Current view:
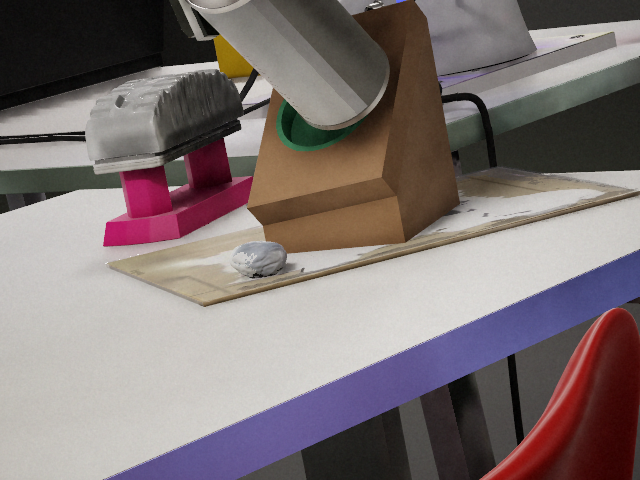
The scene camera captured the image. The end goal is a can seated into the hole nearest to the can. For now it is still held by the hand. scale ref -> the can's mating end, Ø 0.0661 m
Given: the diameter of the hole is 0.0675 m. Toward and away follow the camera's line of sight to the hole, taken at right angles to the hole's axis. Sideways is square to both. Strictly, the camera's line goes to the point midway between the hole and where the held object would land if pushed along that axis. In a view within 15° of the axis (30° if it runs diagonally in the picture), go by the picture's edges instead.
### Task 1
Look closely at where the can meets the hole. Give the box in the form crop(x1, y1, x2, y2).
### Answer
crop(220, 0, 500, 280)
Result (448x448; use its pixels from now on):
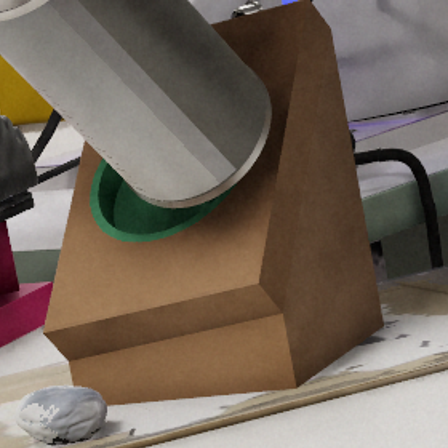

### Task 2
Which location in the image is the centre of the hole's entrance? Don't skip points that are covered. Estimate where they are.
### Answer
(171, 165)

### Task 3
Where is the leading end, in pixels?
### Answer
(195, 133)

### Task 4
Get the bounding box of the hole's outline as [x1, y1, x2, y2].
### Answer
[98, 98, 245, 234]

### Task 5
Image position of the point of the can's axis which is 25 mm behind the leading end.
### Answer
(165, 101)

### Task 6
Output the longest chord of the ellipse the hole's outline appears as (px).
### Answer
170

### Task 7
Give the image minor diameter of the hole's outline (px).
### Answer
106

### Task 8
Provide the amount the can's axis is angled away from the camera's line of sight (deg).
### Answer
41.9

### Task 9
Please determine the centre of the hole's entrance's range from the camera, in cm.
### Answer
146.1 cm

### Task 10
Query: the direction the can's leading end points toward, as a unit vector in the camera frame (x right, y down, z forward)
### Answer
[0.47, 0.43, 0.77]

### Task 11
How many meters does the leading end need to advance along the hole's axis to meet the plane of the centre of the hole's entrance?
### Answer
0.0167 m

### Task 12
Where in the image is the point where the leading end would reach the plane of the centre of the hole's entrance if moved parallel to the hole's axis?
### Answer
(216, 159)

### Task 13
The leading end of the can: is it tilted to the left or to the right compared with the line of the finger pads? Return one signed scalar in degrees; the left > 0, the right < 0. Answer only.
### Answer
0.5

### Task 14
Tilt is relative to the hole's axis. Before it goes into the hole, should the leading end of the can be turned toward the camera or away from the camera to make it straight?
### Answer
toward

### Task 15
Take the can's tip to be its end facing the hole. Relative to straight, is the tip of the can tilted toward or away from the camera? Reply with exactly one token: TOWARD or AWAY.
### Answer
AWAY

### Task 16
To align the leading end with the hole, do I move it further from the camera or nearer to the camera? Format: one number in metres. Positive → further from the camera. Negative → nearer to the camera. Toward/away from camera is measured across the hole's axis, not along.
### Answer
0.0145

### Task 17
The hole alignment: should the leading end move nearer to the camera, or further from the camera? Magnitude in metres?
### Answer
0.0145 m further

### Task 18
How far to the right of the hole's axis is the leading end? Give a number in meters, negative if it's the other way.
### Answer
0.0153

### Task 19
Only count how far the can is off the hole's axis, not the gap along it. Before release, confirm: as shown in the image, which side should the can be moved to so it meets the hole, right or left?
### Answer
Left
